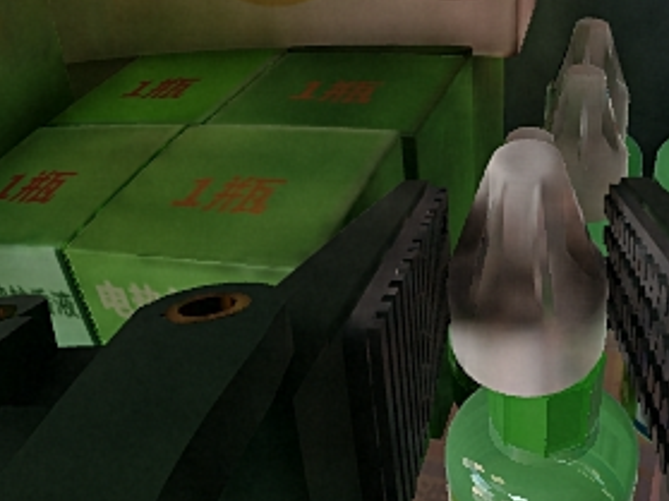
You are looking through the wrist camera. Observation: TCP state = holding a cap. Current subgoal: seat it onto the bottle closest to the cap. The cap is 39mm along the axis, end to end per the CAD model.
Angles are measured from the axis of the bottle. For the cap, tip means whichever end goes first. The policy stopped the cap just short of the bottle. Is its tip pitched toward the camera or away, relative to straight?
Its tip is pitched away from the camera.
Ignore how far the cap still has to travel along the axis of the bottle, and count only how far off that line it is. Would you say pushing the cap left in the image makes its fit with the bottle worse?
Yes
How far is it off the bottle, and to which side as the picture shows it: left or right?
3.5 mm to the left
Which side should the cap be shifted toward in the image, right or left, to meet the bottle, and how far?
Right, 3.5 mm
